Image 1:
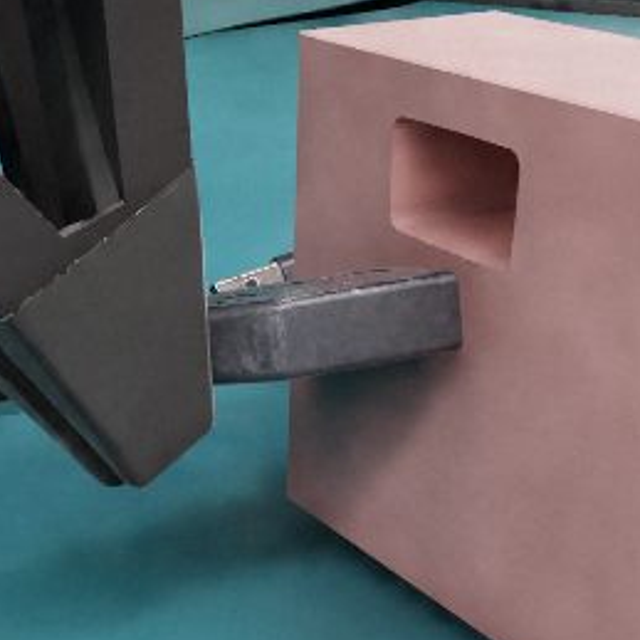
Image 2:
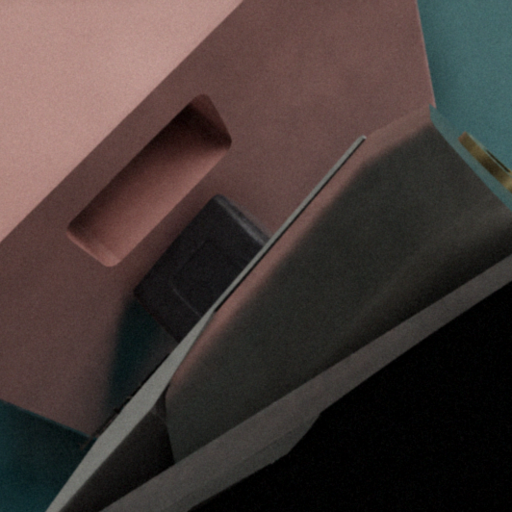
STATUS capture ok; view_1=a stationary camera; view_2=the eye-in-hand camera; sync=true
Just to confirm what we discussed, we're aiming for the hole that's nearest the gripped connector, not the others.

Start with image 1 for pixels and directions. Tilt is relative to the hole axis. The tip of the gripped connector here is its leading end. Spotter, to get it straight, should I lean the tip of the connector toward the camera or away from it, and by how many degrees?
Away from the camera, 3°
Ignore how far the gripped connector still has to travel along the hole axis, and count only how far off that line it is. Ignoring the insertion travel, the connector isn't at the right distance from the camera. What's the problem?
It's too far from the camera.
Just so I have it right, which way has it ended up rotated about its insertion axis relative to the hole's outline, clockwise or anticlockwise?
Anticlockwise
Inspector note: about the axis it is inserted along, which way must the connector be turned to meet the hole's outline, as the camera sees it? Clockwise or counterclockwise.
clockwise
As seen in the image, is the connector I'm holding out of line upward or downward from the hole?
downward
